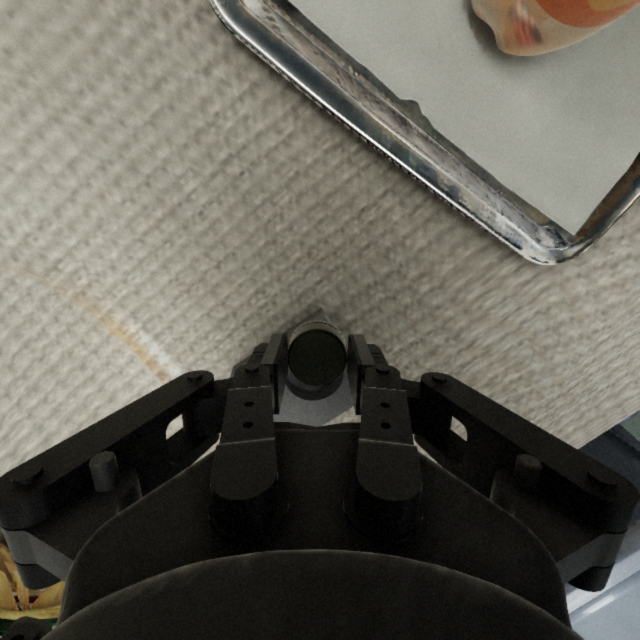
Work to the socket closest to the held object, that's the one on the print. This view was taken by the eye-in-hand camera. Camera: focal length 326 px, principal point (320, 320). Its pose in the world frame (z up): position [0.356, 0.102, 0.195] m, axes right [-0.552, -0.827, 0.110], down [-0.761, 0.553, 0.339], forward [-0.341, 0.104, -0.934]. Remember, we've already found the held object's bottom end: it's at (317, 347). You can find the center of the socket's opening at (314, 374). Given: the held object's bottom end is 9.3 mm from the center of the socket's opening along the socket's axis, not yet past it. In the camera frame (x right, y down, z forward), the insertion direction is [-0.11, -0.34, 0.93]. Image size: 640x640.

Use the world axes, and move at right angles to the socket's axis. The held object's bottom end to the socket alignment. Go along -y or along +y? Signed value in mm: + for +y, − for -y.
13.1
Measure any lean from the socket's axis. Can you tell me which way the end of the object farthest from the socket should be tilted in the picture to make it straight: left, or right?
Right
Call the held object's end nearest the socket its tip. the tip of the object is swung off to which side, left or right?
right
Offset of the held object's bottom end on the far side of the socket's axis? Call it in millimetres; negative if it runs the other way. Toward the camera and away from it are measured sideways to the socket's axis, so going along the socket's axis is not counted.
-21.6
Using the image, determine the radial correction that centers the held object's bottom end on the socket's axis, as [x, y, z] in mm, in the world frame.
[-17.9, 13.1, 0.0]
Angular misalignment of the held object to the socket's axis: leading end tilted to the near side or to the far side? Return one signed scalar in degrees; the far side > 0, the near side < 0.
8
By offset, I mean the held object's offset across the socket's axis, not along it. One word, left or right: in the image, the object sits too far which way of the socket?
right
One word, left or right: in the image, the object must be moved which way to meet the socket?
left
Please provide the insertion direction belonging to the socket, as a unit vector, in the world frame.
[0.00, 0.00, -1.00]
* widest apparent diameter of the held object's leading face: 57 px
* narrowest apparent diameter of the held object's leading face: 54 px
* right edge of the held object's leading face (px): (345, 342)
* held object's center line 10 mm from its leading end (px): (317, 353)
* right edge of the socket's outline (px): (343, 368)
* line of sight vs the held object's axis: 18°
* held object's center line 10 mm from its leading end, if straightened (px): (319, 355)
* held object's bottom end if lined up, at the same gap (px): (315, 383)
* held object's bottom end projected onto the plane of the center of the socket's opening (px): (315, 341)
